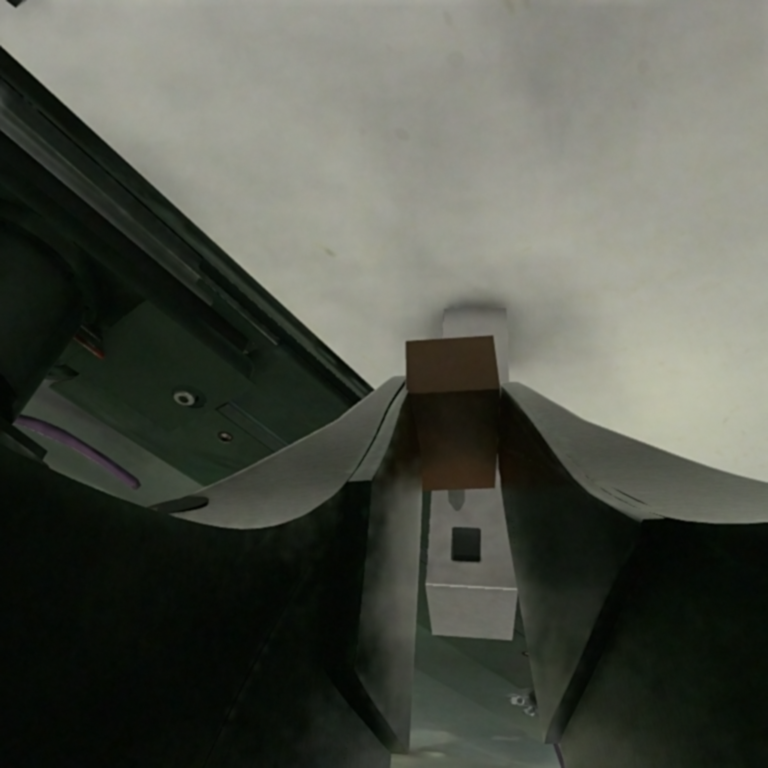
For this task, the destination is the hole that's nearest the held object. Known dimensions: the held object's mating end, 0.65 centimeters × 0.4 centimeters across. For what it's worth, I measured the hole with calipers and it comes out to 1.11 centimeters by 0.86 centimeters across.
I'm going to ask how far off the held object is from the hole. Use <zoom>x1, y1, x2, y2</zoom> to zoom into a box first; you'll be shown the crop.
<zoom>370, 420, 600, 650</zoom>
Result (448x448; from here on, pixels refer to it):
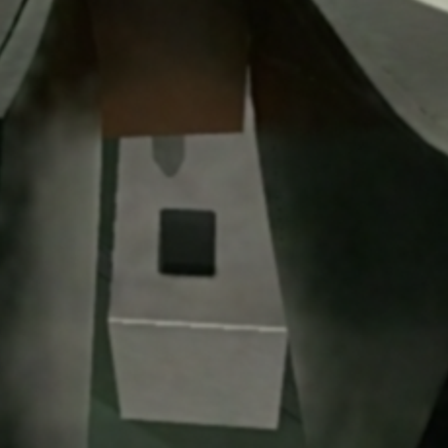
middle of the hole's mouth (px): (186, 241)
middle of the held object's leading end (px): (169, 164)
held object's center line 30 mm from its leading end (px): (163, 31)
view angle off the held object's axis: 28.2°
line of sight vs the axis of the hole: 28.0°
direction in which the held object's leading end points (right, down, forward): [0.11, 0.64, 0.76]
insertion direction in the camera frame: [0.11, 0.68, 0.73]
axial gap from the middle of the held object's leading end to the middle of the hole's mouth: 31.3 mm
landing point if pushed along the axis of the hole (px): (174, 277)

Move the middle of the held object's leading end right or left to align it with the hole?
right

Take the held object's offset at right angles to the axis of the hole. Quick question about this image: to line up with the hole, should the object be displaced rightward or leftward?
It should be displaced rightward.

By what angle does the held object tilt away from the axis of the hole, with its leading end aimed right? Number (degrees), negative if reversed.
-0.1

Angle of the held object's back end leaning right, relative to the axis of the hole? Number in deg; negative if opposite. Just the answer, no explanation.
0.1

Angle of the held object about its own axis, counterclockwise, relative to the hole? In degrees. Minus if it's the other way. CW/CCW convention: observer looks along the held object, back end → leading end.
4.8

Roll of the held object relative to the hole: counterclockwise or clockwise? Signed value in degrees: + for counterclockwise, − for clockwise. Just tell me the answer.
4.8

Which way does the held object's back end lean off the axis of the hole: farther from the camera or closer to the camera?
closer

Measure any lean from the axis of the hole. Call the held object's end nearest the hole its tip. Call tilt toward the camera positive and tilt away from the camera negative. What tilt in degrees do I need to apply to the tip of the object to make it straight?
+3.3°

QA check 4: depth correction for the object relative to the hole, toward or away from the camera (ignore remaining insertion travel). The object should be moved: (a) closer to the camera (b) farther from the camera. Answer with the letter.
b

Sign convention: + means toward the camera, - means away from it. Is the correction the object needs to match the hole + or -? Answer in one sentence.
The correction is -.
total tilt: 3.3°
